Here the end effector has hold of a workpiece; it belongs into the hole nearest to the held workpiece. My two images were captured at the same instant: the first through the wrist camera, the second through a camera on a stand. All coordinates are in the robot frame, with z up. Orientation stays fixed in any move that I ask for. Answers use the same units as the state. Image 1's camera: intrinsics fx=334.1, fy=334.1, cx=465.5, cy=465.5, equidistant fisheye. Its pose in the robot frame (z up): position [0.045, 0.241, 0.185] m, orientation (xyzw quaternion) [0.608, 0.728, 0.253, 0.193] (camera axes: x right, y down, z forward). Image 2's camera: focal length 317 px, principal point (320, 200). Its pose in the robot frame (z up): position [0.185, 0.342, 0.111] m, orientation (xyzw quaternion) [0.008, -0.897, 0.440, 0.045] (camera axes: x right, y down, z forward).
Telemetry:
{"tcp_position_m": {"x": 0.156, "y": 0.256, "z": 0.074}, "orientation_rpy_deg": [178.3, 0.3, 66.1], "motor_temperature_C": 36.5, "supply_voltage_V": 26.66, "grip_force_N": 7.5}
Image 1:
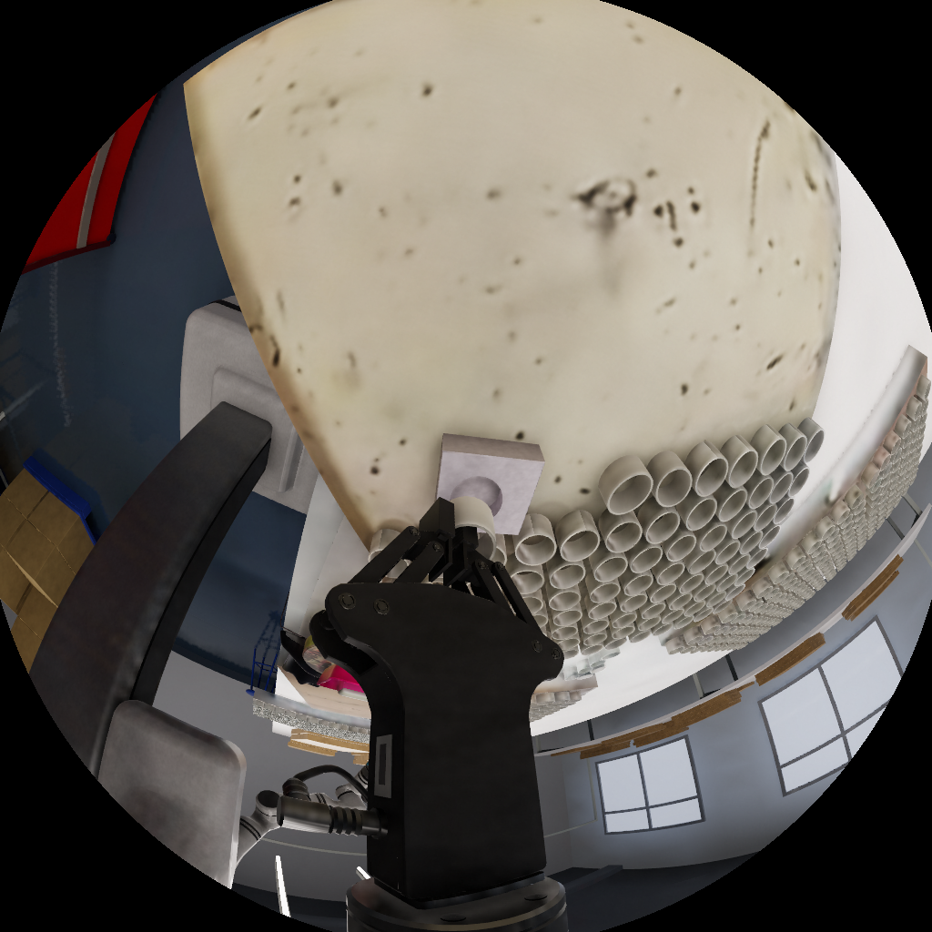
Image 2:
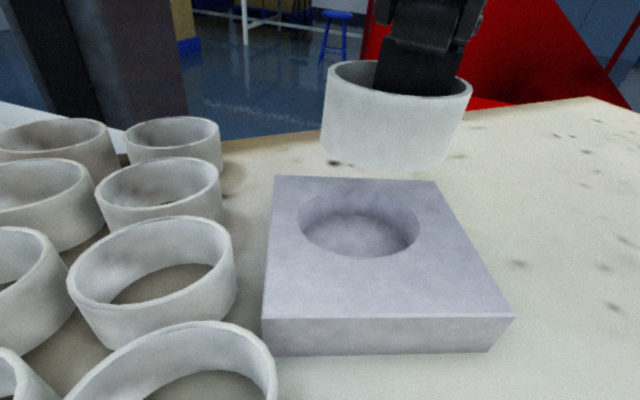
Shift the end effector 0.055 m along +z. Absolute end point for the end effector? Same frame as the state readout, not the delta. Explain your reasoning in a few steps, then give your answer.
Now at {"x": 0.156, "y": 0.256, "z": 0.074}
Move by {"x": 0.000, "y": 0.000, "z": 0.055}
x: 0.156 + 0.000 = 0.156
y: 0.256 + 0.000 = 0.256
z: 0.074 + 0.055 = 0.129
Answer: {"x": 0.156, "y": 0.256, "z": 0.129}
